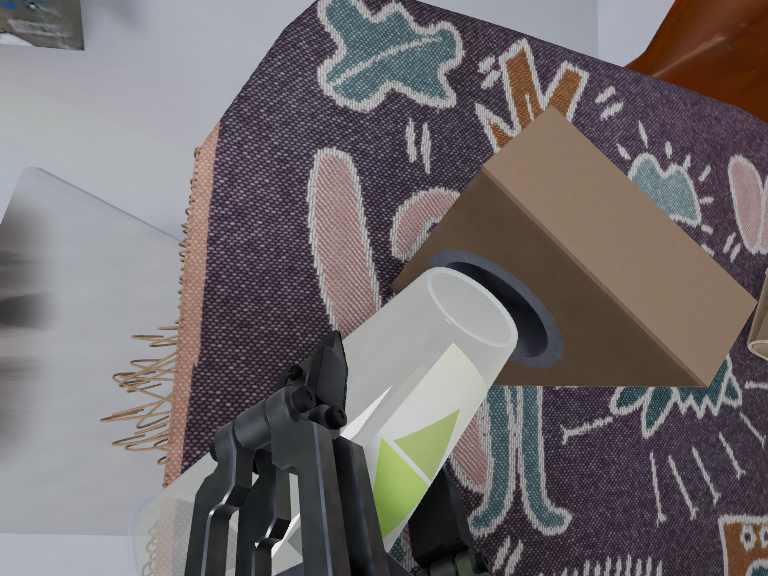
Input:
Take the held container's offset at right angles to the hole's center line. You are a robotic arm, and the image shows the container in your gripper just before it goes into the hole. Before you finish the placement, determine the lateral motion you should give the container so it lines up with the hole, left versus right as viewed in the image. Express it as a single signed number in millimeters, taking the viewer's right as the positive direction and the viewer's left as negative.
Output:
+9.0 mm
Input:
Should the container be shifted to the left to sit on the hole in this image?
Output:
No
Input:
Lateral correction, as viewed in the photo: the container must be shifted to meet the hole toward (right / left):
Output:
Right
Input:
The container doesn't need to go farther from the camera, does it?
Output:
No, it doesn't.
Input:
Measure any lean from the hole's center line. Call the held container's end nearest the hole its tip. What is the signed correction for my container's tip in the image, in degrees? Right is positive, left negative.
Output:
3°
